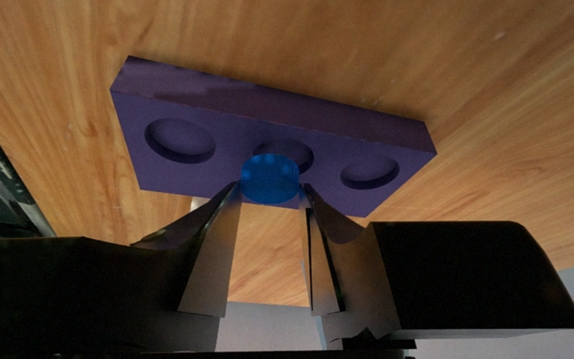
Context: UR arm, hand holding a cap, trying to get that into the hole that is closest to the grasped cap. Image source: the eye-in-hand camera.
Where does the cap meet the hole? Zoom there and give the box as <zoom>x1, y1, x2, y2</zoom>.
<zoom>190, 60, 360, 230</zoom>
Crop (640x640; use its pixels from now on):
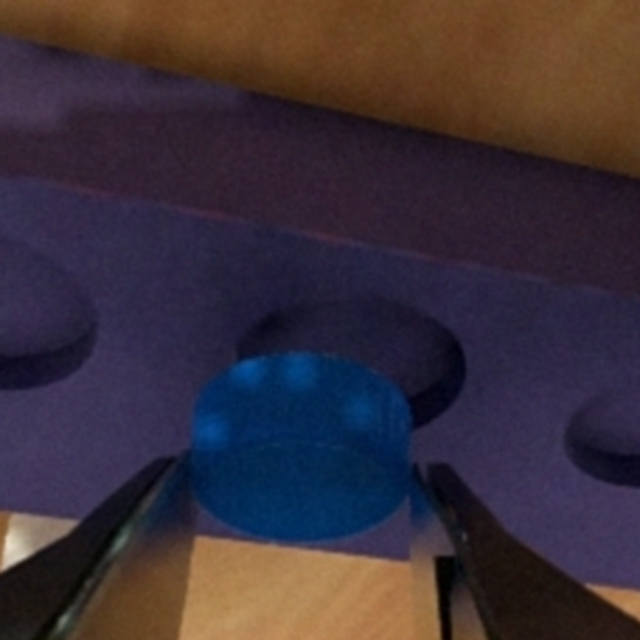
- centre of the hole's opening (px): (348, 376)
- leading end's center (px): (302, 421)
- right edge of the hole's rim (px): (465, 378)
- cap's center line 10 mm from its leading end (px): (301, 481)
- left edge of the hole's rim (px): (230, 373)
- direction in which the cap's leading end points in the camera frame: [-0.02, -0.83, 0.56]
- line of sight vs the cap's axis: 54.3°
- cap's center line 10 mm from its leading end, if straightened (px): (300, 481)
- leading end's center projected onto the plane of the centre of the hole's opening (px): (305, 345)

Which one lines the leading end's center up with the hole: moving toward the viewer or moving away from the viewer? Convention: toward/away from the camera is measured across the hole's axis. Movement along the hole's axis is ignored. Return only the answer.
away

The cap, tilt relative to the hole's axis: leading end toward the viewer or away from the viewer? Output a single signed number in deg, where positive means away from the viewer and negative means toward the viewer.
-0.2

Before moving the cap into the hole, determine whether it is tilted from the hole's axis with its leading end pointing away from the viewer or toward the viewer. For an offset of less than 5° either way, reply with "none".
none

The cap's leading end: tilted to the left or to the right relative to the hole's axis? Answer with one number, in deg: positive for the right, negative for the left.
-0.5

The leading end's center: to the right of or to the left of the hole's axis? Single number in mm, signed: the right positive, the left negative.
-6.6

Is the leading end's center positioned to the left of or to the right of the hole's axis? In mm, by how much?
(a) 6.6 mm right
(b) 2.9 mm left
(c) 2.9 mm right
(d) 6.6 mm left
d
